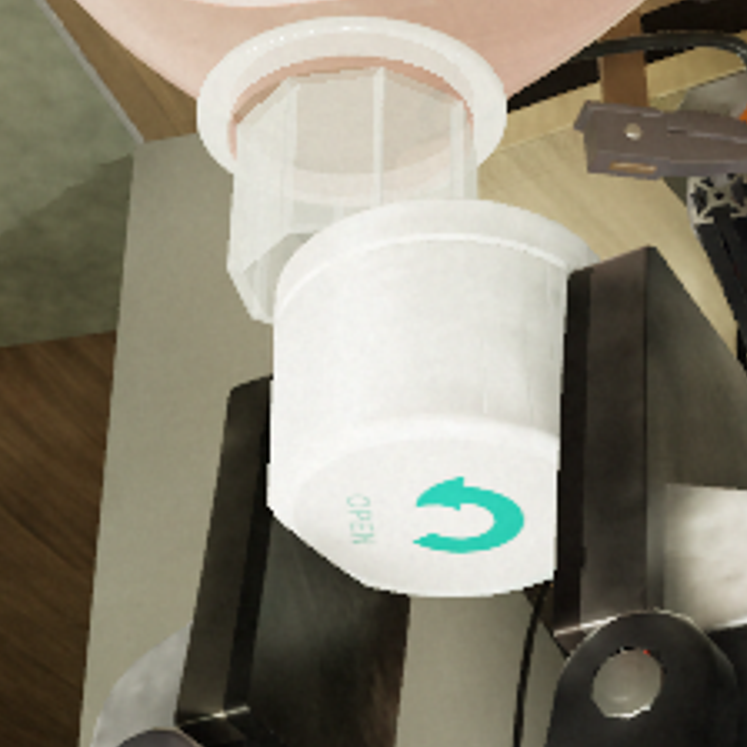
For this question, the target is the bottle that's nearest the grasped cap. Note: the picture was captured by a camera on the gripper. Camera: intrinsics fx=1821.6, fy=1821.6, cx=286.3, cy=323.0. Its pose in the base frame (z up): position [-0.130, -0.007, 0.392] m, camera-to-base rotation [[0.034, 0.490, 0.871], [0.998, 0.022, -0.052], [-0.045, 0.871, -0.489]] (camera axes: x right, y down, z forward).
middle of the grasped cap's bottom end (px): (442, 303)
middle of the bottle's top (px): (355, 284)
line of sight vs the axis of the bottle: 59°
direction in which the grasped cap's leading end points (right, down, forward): [0.06, -0.80, 0.59]
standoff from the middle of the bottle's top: 8.1 mm
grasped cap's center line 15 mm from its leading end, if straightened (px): (442, 451)
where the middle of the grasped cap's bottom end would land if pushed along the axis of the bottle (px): (442, 228)
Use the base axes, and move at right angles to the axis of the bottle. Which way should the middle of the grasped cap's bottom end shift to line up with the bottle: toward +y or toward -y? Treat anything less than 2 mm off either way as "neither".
-y
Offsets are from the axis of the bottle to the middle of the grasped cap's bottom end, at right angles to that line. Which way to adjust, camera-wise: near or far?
Far.
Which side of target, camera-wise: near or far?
Near.
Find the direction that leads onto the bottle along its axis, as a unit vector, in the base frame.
[0.00, 0.00, -1.00]
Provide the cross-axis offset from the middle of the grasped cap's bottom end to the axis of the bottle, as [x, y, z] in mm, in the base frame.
[10.8, -8.3, 0.0]
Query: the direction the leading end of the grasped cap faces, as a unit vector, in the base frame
[0.13, 0.01, -0.99]
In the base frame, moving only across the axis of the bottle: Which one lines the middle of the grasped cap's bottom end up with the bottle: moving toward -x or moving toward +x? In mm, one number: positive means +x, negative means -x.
10.8
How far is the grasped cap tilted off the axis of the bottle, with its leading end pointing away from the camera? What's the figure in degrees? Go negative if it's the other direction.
7
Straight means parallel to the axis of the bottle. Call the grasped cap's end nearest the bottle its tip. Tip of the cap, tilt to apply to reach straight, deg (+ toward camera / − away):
7°
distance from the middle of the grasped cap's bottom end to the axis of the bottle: 13.6 mm
